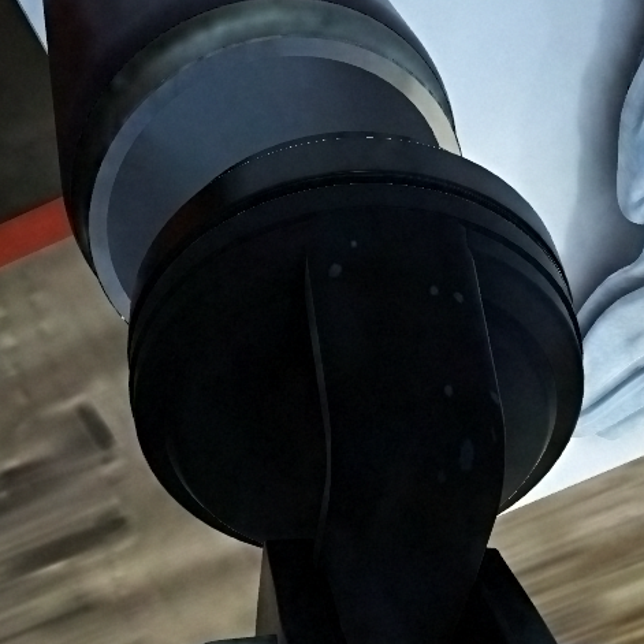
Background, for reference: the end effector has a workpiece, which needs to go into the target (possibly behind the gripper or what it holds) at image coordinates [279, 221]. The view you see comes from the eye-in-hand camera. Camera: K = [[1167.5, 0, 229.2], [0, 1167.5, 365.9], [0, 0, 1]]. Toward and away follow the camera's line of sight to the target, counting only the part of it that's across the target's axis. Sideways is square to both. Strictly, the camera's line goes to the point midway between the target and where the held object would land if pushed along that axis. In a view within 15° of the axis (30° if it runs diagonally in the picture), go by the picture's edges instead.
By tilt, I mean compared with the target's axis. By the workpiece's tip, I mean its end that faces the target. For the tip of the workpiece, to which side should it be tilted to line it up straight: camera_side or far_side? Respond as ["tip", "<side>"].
["tip", "far_side"]

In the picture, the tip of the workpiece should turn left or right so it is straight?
left

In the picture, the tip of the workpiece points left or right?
right

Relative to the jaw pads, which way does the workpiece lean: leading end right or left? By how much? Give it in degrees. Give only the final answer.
0.5 deg right

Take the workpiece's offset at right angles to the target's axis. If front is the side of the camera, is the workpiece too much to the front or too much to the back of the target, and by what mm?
Too much to the back, 3 mm.
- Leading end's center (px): (341, 294)
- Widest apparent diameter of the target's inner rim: 349 px
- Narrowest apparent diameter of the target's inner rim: 295 px
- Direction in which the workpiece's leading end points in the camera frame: [-0.01, -0.67, 0.74]
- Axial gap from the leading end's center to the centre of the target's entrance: 27 mm
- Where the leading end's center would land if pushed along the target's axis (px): (309, 221)
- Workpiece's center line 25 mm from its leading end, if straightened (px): (376, 376)
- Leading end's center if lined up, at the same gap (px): (308, 295)
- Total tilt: 10.1 deg
